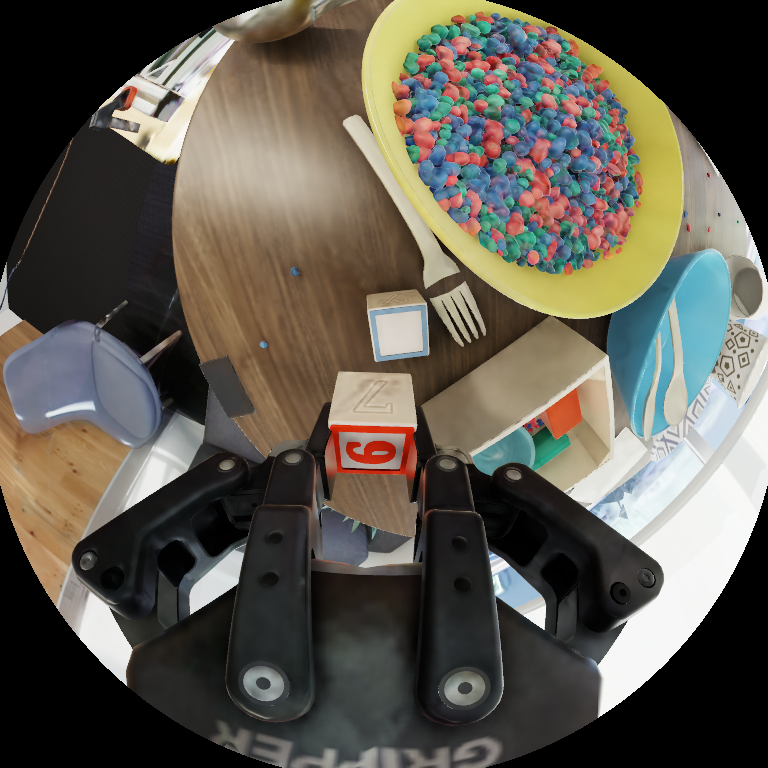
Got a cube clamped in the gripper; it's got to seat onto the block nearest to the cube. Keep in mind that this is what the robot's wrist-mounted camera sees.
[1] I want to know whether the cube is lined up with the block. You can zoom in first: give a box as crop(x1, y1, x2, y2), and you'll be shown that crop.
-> crop(260, 240, 510, 490)
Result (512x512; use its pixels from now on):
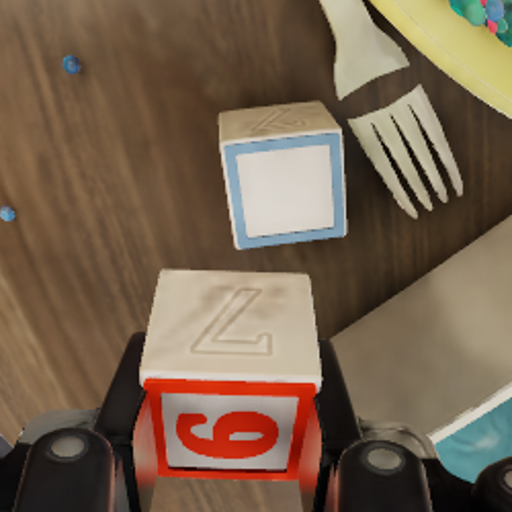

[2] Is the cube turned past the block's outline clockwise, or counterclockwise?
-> clockwise

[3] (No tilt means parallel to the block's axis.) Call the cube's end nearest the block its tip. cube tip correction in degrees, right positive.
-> -5

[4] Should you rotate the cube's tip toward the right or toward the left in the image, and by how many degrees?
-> Toward the left, 5°

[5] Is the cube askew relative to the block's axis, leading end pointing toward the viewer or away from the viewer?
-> Toward

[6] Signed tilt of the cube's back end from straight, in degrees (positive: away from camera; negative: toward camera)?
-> +5°

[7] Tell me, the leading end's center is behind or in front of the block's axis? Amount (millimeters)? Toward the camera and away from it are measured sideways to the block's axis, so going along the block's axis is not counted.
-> 15 mm behind

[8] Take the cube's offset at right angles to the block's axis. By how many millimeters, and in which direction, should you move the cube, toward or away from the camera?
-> 15 mm toward the camera

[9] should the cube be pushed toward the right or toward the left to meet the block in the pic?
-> toward the right

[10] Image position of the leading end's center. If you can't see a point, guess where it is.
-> [232, 325]

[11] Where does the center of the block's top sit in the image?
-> [287, 193]

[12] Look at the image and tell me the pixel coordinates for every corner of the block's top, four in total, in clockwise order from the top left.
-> [222, 146], [340, 132], [345, 236], [237, 250]

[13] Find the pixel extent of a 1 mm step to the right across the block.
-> 4.0

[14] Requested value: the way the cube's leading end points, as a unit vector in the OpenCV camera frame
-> [-0.01, -0.62, 0.78]

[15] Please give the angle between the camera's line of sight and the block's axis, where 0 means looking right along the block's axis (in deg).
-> 24

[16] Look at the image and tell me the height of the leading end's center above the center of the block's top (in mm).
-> 30

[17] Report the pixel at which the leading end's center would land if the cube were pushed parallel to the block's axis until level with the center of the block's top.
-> [227, 258]

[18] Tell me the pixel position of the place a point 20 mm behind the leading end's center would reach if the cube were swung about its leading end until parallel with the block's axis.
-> [237, 387]

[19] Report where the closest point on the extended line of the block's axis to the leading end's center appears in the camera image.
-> [306, 249]
